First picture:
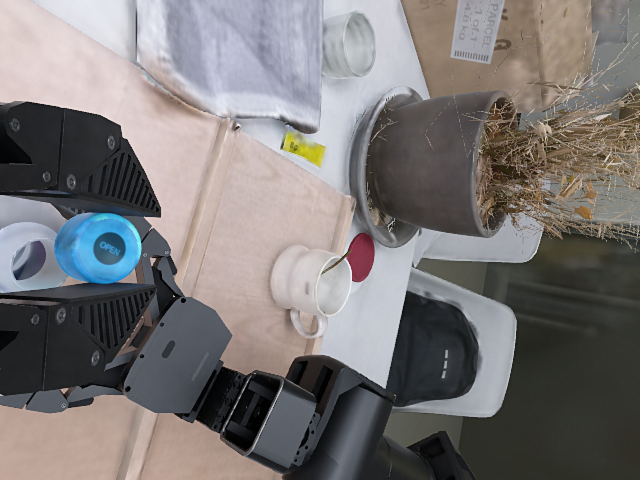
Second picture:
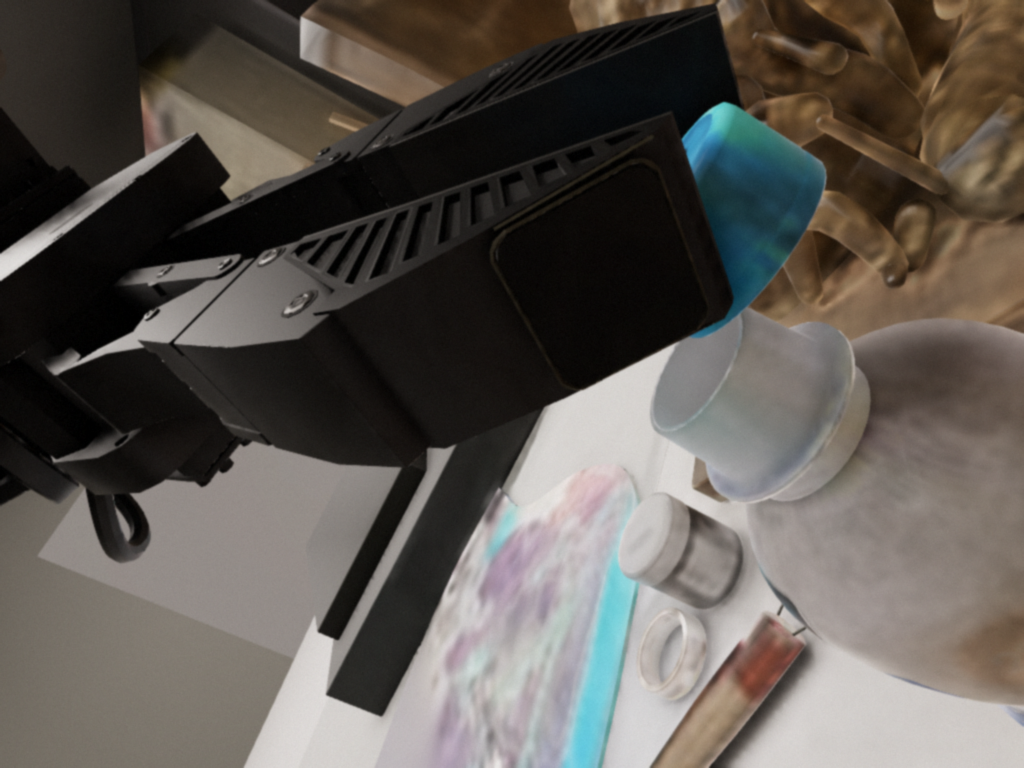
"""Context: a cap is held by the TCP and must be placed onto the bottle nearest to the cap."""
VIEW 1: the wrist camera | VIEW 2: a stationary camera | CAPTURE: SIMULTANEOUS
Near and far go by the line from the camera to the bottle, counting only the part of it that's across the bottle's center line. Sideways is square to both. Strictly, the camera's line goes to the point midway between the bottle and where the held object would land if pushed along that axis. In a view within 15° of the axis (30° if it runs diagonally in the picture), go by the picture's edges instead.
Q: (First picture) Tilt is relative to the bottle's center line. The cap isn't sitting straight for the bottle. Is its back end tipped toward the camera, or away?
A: Toward
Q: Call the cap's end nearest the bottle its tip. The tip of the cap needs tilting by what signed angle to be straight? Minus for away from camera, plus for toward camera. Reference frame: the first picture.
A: +3°
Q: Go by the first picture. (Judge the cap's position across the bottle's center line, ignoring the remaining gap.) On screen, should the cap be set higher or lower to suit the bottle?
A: lower
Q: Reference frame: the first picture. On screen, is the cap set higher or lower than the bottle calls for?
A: higher
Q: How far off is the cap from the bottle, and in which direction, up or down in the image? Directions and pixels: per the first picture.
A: 14.0 mm up
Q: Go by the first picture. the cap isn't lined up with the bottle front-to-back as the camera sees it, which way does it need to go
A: forward, toward the camera
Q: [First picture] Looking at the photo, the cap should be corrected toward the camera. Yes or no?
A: Yes
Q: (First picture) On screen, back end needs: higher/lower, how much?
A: Lower, 5°
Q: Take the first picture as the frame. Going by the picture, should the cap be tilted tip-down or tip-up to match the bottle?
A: tip-up
